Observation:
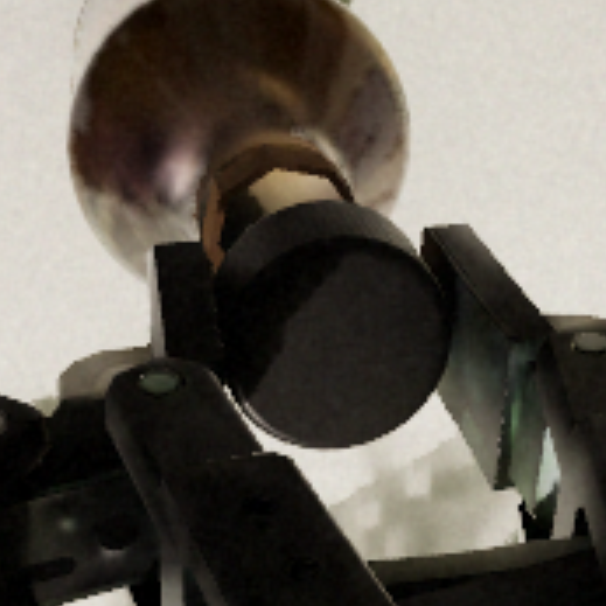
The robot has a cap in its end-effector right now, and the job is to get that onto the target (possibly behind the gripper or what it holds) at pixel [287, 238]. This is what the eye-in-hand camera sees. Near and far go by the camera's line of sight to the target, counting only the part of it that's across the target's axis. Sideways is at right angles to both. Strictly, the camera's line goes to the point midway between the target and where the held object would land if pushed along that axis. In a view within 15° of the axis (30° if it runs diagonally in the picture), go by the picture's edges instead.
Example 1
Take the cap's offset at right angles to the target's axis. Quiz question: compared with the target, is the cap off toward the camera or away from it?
Away from it
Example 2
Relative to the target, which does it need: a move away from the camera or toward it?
toward
